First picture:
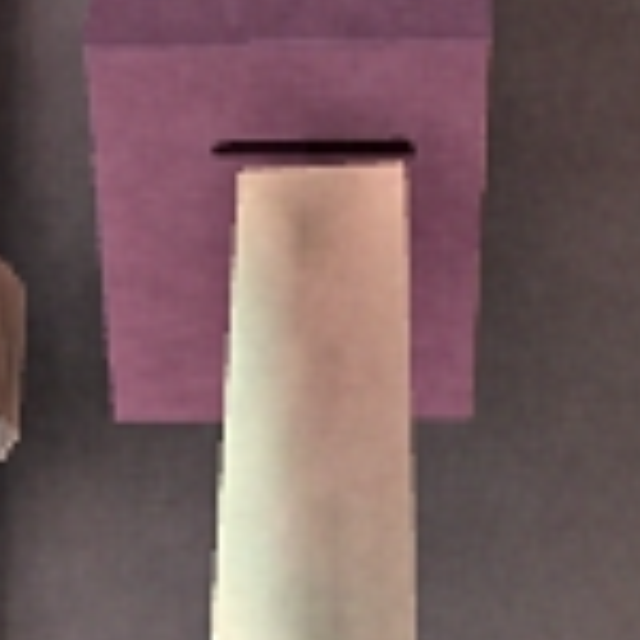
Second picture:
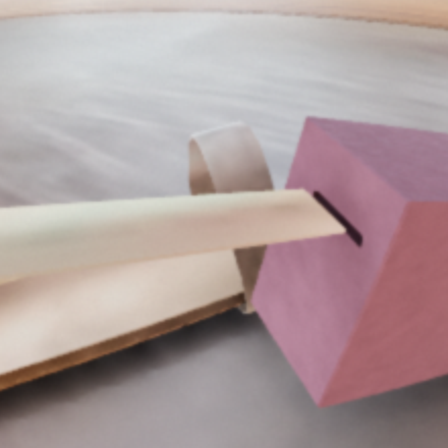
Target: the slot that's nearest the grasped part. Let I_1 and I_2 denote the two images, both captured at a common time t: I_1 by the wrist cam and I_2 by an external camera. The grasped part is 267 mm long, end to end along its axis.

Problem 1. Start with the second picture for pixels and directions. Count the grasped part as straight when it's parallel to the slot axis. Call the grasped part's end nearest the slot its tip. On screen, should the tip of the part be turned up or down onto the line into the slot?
down

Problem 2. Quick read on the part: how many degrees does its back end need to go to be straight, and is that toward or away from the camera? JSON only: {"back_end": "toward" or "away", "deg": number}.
{"back_end": "toward", "deg": 2.5}

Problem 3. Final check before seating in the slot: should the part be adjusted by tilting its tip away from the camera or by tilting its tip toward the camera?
It should be adjusted by tilting its tip 2.5° away from the camera.

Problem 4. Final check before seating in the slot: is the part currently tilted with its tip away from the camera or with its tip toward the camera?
It is tilted with its tip 2.5° toward the camera.

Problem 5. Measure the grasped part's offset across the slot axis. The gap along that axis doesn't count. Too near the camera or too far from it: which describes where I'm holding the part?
Too near the camera.

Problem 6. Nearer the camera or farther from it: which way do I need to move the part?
Farther from it.

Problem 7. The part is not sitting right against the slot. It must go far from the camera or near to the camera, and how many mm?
Far from the camera, by 1 mm.

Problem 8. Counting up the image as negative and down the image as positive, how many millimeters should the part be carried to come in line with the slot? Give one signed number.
+1 mm
